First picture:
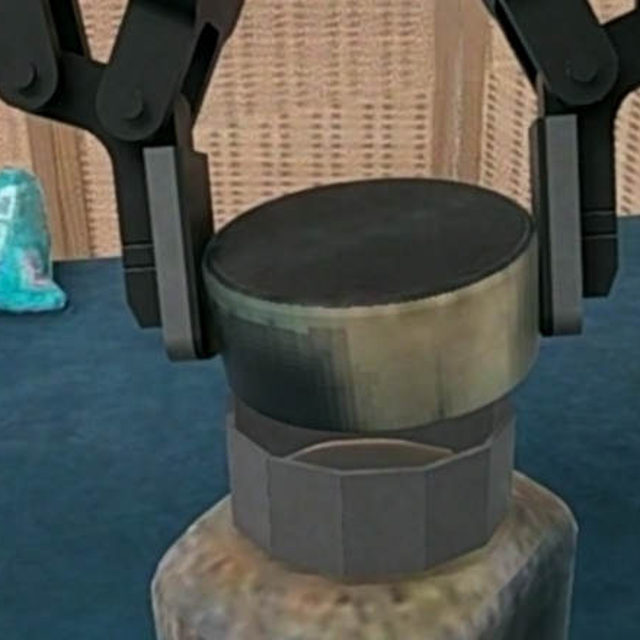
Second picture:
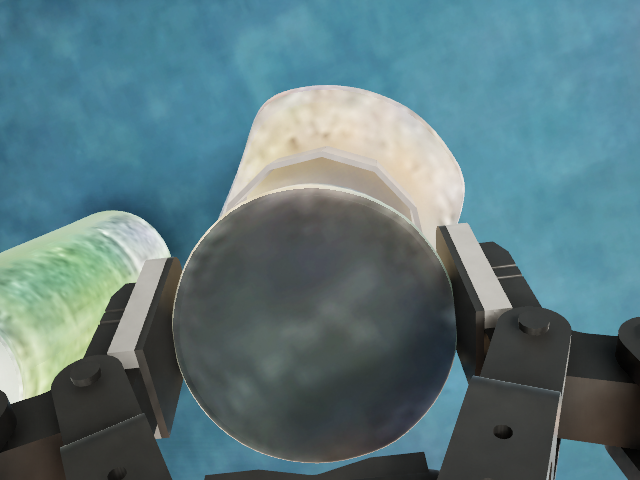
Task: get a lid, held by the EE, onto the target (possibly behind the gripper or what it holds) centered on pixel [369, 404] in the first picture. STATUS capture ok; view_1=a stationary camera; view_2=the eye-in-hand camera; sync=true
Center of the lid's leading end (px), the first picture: (381, 350)
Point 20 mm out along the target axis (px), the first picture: (367, 305)
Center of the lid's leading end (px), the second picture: (315, 304)
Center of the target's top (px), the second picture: (320, 259)
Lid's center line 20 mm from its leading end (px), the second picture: (314, 324)
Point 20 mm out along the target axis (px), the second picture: (314, 279)
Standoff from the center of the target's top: 6.9 mm
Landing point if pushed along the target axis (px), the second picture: (317, 296)
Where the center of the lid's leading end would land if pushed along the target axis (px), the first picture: (381, 383)
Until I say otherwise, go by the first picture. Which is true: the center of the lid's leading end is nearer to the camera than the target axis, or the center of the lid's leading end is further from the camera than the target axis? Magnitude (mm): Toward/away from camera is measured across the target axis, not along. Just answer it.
Further, 9.8 mm
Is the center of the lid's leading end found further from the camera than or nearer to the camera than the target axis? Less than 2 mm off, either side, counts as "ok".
Further
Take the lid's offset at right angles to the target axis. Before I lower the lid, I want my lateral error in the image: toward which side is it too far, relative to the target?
The right.
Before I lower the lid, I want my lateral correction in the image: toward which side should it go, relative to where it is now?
The left.
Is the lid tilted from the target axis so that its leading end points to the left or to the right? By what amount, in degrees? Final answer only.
Right, 5.0°
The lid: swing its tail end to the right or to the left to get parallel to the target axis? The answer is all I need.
Right
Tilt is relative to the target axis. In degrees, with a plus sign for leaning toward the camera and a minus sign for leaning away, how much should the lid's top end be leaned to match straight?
-4.6°
